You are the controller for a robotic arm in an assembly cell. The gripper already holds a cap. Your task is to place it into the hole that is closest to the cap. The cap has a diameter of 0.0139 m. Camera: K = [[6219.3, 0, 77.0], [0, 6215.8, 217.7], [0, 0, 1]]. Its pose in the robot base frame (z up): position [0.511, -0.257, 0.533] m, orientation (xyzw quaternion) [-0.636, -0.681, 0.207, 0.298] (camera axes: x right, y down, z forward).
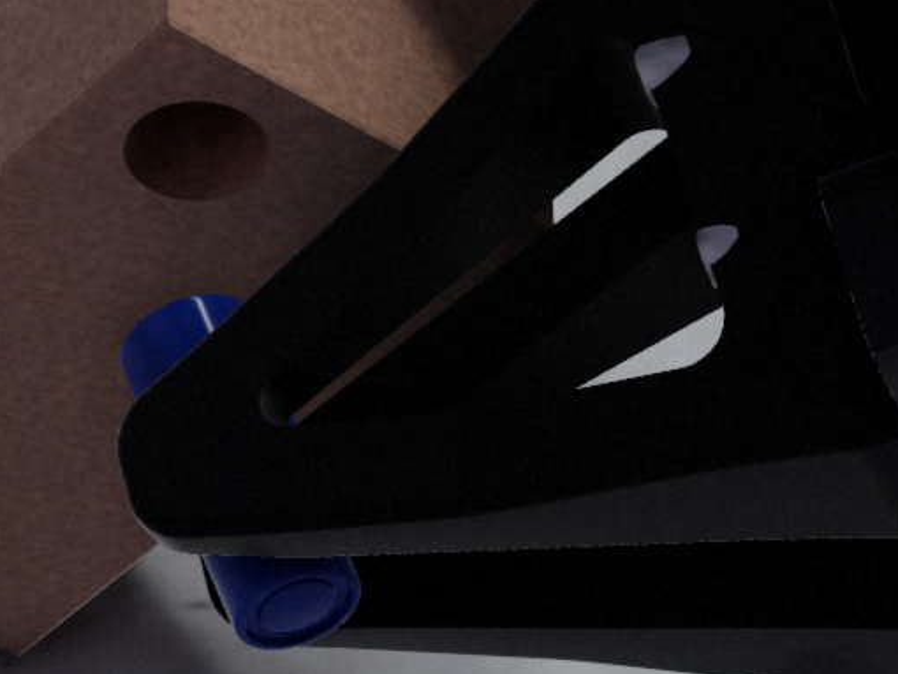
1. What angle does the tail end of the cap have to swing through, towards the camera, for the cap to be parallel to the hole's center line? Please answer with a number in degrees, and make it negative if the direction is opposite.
4
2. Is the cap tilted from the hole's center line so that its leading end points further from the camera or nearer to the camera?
Nearer
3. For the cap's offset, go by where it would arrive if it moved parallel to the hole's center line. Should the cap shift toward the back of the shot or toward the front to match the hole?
Toward the front
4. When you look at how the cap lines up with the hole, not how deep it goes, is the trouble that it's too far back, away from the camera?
Yes
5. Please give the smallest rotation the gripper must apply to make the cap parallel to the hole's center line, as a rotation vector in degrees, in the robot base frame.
[0, -1, -19]
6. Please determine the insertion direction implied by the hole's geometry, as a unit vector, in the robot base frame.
[-1.00, 0.00, 0.00]
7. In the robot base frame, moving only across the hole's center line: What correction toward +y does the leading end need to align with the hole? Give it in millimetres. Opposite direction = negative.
-0.6
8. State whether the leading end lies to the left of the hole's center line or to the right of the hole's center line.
Left
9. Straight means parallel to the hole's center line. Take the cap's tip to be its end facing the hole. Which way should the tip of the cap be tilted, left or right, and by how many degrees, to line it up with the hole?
Right, 19 degrees
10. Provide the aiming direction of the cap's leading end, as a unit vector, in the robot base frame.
[-0.95, -0.33, 0.02]
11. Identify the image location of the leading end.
[186, 339]
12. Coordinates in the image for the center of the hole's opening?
[196, 151]
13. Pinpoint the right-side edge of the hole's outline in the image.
[270, 151]
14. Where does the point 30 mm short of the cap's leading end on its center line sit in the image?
[285, 577]
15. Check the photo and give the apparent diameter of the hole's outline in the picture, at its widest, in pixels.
147 px
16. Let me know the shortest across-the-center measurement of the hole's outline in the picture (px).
99 px
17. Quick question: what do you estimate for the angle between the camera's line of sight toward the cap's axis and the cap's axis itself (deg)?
55°
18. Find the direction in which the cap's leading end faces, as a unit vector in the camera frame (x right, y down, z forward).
[-0.31, -0.75, 0.59]
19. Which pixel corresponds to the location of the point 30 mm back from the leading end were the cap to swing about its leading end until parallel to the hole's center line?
[185, 576]
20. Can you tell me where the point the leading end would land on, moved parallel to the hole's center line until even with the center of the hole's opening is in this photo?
[186, 222]
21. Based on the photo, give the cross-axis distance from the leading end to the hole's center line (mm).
10.6 mm
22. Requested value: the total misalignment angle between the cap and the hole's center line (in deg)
19°
